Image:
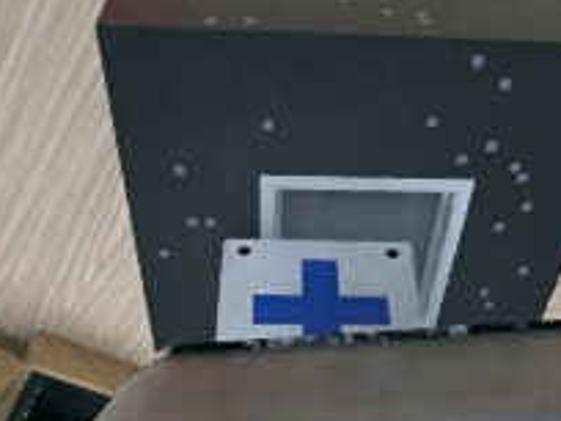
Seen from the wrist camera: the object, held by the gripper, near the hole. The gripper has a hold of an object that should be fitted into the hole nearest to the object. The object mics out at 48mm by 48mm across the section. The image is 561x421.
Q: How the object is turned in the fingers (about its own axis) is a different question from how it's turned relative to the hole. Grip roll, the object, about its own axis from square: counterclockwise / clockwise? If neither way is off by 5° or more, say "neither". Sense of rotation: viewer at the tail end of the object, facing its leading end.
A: neither
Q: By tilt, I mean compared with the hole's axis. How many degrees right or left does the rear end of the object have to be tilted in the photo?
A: 3° right.
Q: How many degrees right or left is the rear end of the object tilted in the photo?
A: 3° left.
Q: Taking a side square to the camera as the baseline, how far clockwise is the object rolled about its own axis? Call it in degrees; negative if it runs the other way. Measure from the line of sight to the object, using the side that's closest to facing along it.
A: +4
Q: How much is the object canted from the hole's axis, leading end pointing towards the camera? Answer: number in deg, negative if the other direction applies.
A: +8
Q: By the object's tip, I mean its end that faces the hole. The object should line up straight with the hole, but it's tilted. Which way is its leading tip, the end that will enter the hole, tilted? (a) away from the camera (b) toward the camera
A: b
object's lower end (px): [313, 298]
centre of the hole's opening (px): [357, 264]
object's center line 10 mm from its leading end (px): [314, 325]
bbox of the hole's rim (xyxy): [273, 189, 456, 324]
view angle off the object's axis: 50°
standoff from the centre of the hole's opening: 14.5 mm
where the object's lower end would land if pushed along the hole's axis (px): [311, 266]
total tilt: 8°
